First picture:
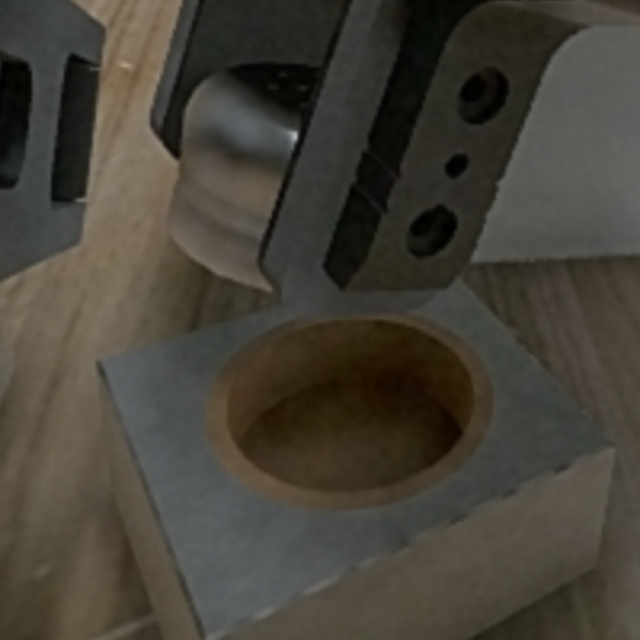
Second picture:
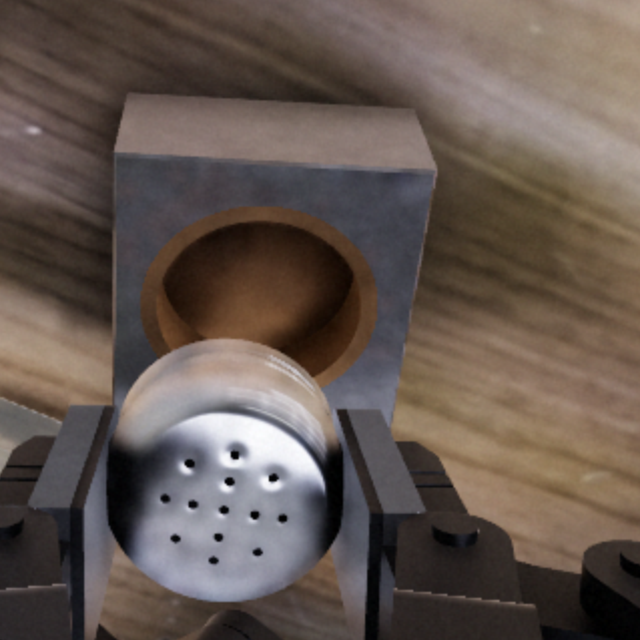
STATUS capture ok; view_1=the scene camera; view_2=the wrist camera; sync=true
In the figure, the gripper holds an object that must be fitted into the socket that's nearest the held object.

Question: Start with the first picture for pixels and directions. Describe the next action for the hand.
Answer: Swing the object's rear end 13 deg to the left and 7 deg toward the viewer, pivoting on its leading end. Move the object 7.7 mm to the right and 2.3 mm toward the viewer. Then slide it straight in.
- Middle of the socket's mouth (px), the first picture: (353, 395)
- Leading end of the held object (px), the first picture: (297, 234)
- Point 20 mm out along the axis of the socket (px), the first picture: (355, 283)
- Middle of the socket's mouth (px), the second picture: (258, 310)
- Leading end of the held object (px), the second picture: (225, 440)
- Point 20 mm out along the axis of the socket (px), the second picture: (261, 382)
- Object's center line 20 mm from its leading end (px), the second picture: (224, 508)
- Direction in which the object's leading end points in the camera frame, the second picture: [0.02, -0.26, 0.97]
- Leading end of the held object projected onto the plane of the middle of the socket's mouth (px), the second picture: (226, 337)
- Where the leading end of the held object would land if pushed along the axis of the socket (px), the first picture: (299, 388)
